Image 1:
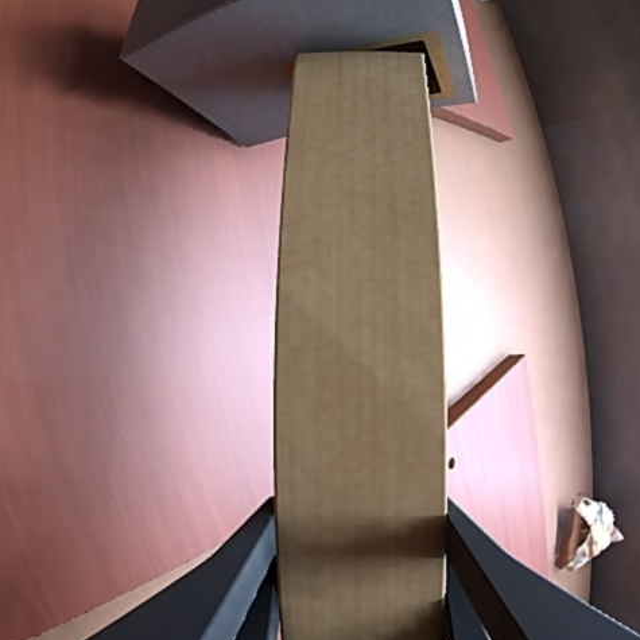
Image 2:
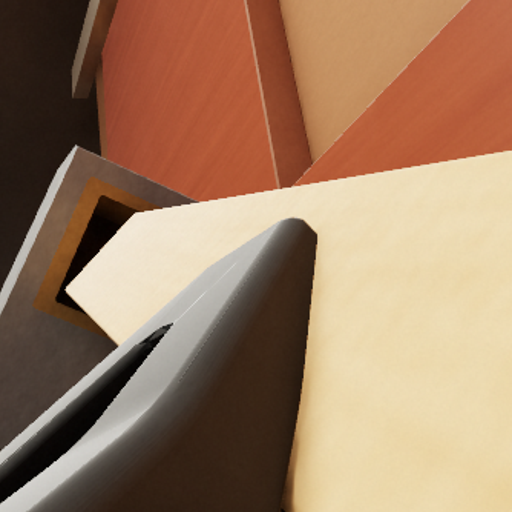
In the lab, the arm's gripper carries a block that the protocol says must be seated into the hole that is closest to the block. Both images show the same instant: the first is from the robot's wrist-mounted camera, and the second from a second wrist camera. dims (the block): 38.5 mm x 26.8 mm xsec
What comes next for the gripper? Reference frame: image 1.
Tilt the block's rear end 6° further from the camera, pivoting on its leading end. Roll it 20° anticlockwise, as seen from its rear end. Shift the block 0.004 m to the right and 0.005 m further from the camera. Then push it straight in.
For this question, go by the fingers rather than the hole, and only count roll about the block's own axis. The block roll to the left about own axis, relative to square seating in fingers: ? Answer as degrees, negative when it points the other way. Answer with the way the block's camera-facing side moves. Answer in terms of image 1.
1
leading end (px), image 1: (359, 79)
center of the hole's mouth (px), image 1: (372, 79)
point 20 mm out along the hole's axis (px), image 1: (374, 126)
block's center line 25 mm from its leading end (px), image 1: (359, 137)
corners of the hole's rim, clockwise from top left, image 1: (295, 69), (423, 39), (441, 92), (331, 112)
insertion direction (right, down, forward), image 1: [-0.02, -1.00, 0.02]
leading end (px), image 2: (152, 300)
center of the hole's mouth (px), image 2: (148, 276)
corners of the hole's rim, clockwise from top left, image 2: (100, 194), (235, 254), (197, 360), (54, 300)
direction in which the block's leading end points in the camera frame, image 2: [-0.25, 0.19, 0.95]
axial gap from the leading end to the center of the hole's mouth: 0.004 m
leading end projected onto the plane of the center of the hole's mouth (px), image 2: (149, 300)
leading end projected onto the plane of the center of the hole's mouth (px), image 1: (359, 71)
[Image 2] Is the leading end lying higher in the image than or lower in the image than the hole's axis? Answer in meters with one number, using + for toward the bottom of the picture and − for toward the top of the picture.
0.006
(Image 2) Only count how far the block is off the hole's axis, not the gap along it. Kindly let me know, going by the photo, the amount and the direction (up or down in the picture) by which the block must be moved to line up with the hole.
Up, 6 mm
